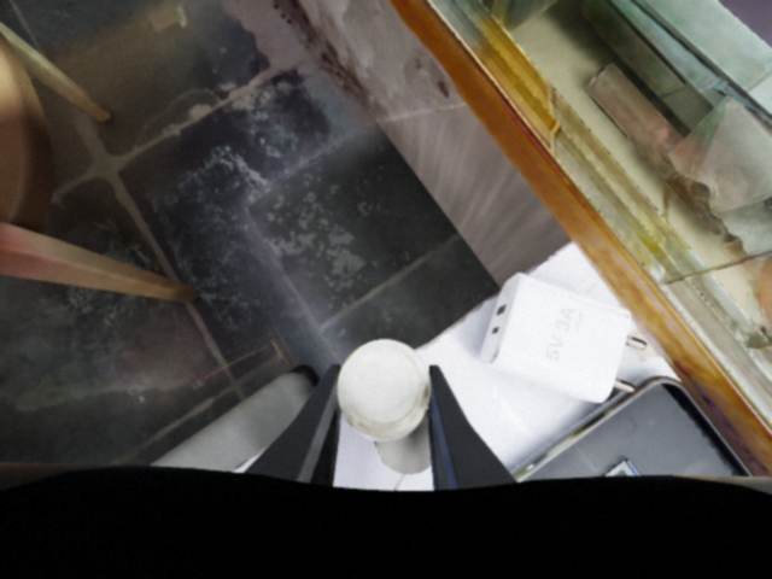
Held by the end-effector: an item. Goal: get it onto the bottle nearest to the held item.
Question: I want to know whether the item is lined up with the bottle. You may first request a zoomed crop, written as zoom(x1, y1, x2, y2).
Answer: zoom(270, 260, 540, 530)
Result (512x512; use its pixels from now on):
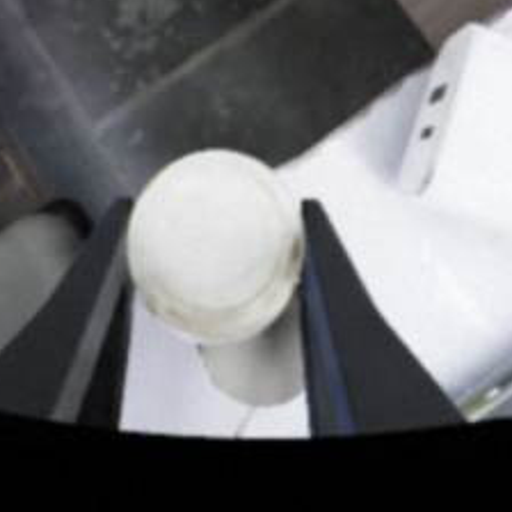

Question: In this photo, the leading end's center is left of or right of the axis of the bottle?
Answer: left

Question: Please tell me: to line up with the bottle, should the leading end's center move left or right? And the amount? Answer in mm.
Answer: 8.8 mm right

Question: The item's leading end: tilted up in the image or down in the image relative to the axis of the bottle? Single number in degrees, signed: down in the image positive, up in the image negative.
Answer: 15.4

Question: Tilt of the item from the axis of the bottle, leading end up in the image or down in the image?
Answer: down

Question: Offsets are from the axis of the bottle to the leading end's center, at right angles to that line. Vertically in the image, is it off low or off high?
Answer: High

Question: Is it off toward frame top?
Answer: Yes

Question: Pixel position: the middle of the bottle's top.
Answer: (263, 338)

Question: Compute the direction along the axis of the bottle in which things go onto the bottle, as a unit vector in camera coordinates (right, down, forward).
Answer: [0.02, 0.18, 0.98]

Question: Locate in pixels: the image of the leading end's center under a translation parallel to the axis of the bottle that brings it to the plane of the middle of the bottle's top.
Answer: (217, 251)

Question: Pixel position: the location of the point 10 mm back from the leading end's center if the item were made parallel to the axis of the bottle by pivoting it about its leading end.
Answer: (215, 257)
